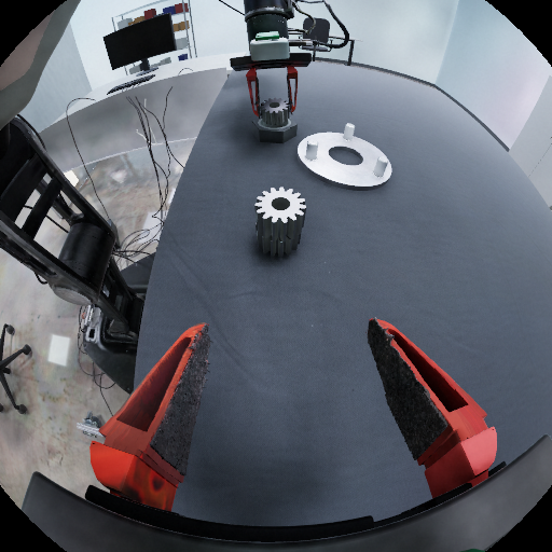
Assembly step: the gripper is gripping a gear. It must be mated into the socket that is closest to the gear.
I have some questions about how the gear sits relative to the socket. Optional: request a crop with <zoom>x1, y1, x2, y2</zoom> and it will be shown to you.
<zoom>210, 50, 320, 160</zoom>
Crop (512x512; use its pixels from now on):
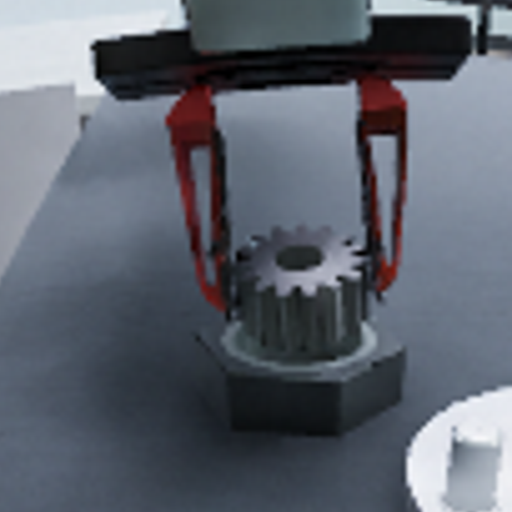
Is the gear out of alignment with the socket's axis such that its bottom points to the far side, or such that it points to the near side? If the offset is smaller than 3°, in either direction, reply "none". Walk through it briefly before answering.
If it were straight, the gear would be seen about 66° from end-on
It's seen about 52° from end-on
Its back end leans 66 - 52 = 14° to the near side, so its bottom points to the far side
Answer: far side
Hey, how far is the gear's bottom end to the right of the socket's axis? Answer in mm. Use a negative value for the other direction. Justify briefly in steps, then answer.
Bottom at [304, 316], socket at [299, 337]
Gap along the axis ≈ 8.8 mm
Pushed straight in, it lands at [304, 339]
Its miss has a component of 5.3 px right
Scale that way ≈ 3.02 px/mm
Offset = 5.3 / 3.02 = 1.8 mm
Answer: 1.8
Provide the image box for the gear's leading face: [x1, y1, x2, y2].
[240, 280, 369, 355]
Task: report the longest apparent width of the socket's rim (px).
130 px
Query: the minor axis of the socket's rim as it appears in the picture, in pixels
52 px
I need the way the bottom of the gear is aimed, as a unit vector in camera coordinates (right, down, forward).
[0.06, 0.24, 0.97]
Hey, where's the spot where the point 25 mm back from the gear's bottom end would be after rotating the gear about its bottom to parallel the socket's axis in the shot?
[305, 250]
